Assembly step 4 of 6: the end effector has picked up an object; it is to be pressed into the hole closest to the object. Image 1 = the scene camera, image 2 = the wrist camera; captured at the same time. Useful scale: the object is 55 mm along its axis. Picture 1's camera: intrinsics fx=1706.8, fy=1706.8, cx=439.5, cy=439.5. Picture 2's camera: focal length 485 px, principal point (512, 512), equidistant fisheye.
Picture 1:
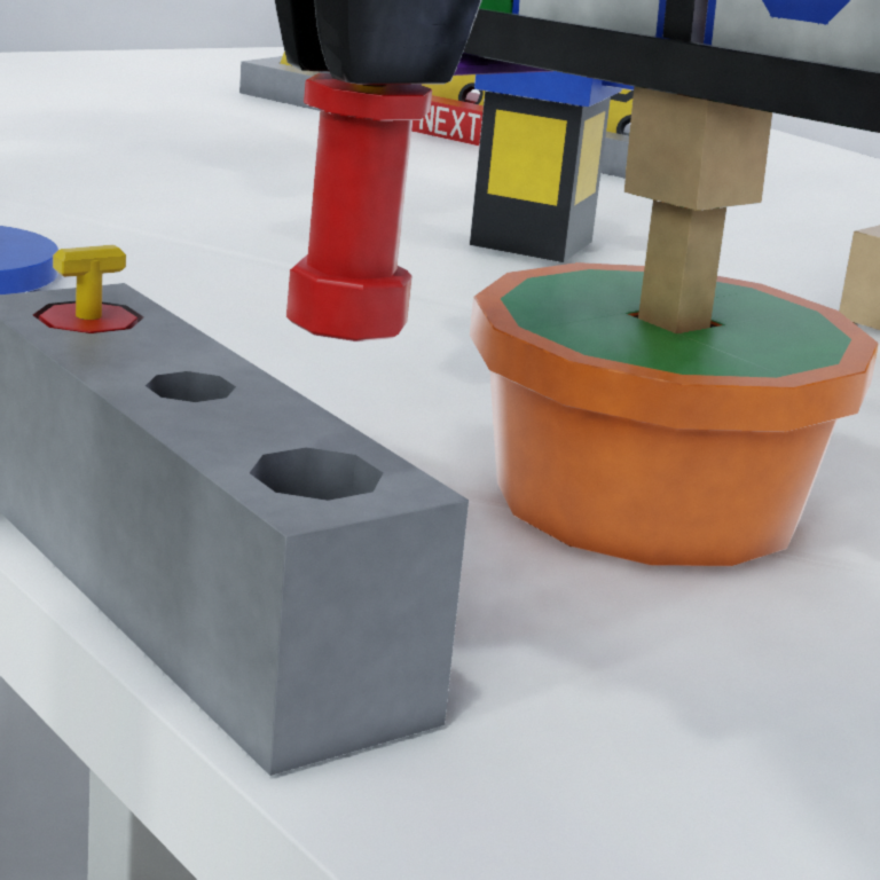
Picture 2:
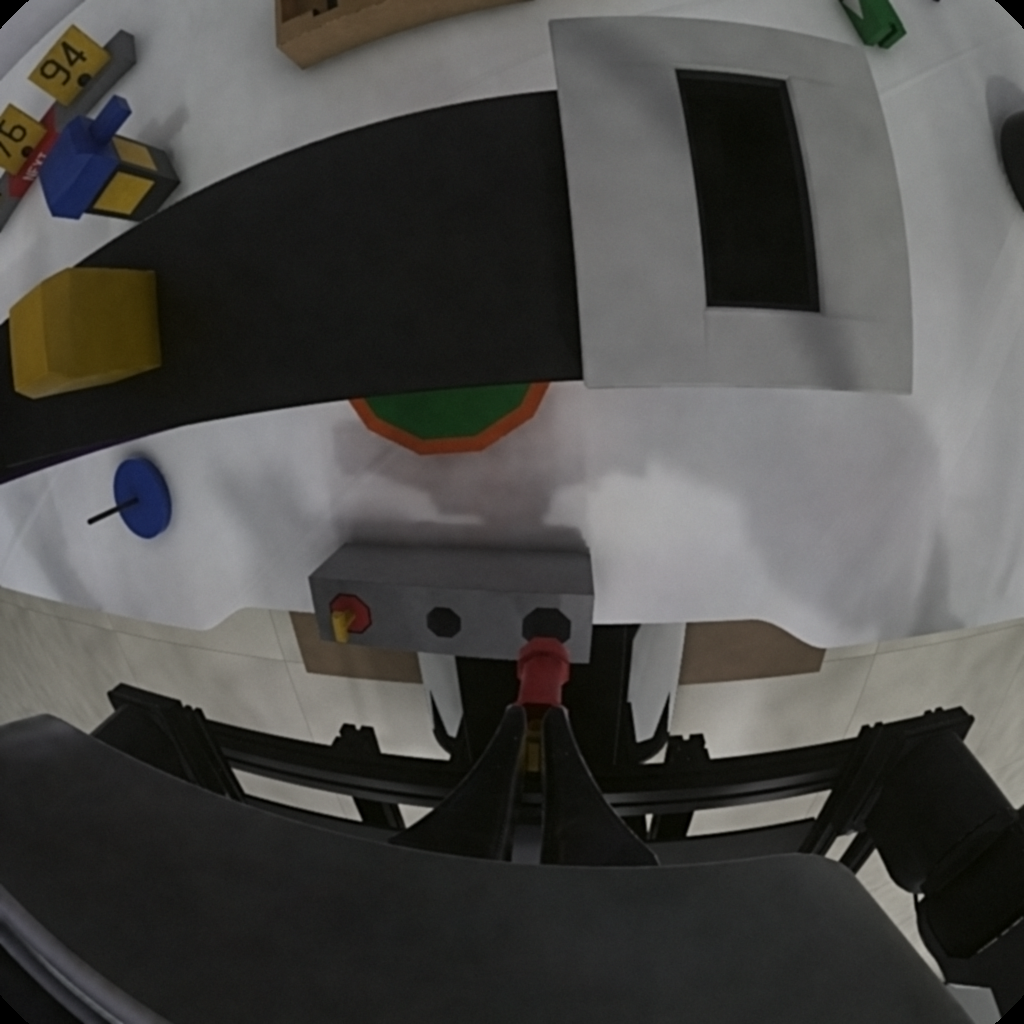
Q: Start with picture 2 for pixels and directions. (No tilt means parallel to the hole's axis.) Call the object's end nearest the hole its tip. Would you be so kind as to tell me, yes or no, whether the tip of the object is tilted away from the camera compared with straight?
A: Yes
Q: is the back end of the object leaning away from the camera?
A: no
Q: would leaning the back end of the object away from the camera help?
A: yes
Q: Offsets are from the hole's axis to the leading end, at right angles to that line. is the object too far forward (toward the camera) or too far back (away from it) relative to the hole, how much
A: too far forward, 3.5 mm
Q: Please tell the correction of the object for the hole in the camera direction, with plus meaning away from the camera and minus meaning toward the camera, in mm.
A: +3.5 mm
